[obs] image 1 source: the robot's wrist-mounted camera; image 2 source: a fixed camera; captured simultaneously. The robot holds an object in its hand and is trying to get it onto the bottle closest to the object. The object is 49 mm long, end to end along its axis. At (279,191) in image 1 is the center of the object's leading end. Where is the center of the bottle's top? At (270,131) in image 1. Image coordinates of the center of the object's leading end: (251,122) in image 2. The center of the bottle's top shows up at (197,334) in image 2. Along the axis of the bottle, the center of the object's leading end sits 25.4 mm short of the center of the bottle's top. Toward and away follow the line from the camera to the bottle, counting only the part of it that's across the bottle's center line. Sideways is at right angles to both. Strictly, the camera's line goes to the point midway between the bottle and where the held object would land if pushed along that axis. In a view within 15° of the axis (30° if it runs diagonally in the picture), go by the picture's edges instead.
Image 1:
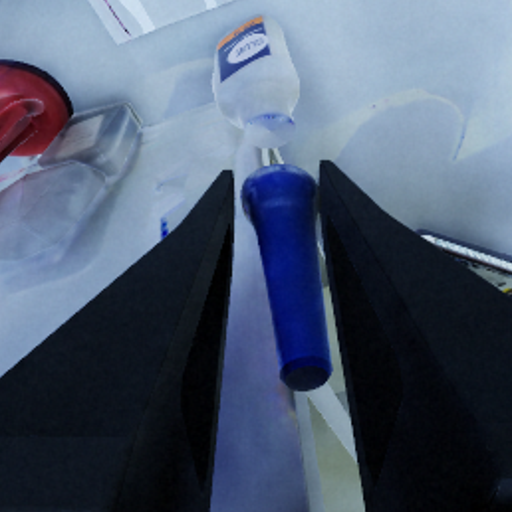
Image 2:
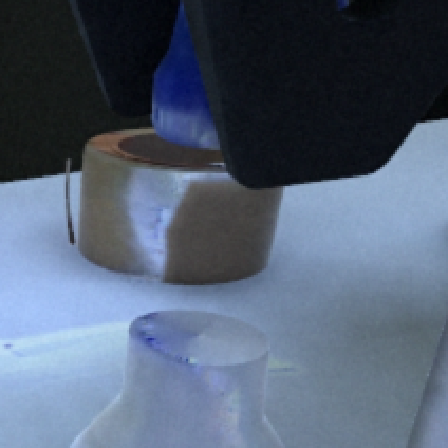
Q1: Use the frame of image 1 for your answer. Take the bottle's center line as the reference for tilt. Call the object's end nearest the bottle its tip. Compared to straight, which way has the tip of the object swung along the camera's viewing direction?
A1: Away from the camera
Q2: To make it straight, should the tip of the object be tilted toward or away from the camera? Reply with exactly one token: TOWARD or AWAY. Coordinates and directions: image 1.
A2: TOWARD
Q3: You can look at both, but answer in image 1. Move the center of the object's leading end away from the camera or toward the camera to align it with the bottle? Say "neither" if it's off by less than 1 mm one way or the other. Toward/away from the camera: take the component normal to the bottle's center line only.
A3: toward
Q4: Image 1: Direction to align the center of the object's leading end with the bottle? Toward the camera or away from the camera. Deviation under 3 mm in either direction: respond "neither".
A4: neither
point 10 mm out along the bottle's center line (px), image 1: (273,150)
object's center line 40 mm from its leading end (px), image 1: (301,331)
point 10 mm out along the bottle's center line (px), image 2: (210,257)
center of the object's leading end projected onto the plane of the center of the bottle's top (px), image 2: (214,334)
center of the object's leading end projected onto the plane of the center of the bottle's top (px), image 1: (269,135)
